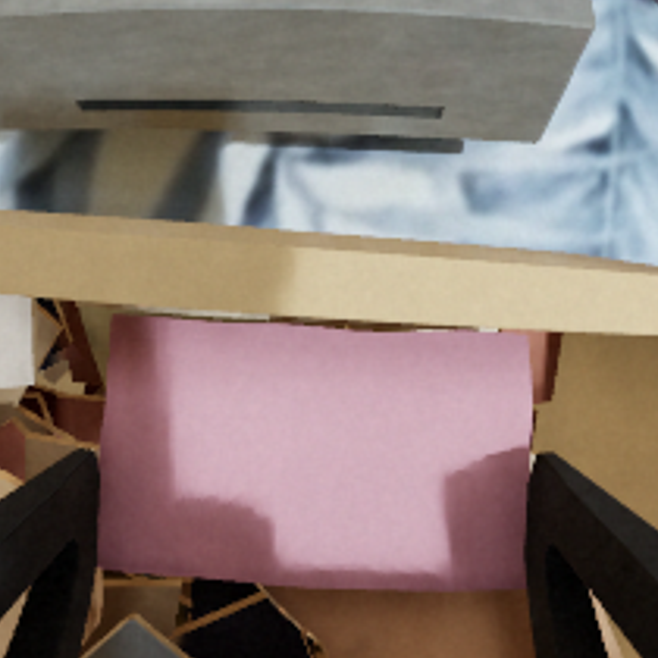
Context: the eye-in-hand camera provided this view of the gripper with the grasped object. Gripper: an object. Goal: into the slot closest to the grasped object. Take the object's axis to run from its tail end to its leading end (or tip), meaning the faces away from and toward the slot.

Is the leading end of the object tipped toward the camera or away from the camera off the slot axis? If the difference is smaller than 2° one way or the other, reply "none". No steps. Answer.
toward

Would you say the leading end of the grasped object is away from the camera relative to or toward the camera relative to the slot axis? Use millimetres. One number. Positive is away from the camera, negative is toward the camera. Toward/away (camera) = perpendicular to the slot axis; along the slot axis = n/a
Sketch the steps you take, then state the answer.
Leading end at (319, 325), slot at (254, 106)
Gap along the axis ≈ 42.2 mm
Pushed straight in, it lands at (330, 104)
Its miss has a component of 7.6 px toward the camera
Scale that way ≈ 2.93 px/mm
Offset = 7.6 / 2.93 = 2.6 mm
So: -2.6

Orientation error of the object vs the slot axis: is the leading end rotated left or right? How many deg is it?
left, 1°

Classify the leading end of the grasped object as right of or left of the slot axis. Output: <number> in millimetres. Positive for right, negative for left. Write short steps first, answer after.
Leading end at (319, 325), slot at (254, 106)
Gap along the axis ≈ 42.2 mm
Pushed straight in, it lands at (330, 104)
Its miss has a component of 75.6 px right
Scale that way ≈ 5.38 px/mm
Offset = 75.6 / 5.38 = 14.1 mm
So: +14.1
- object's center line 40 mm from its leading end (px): (309, 571)
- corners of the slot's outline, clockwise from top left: (74, 100), (443, 107), (440, 119), (80, 111)
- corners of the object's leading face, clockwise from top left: (111, 313), (527, 330), (522, 333), (117, 316)
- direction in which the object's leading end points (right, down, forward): [0.04, -0.98, 0.20]
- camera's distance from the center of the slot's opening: 13.8 cm
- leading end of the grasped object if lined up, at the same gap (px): (232, 323)
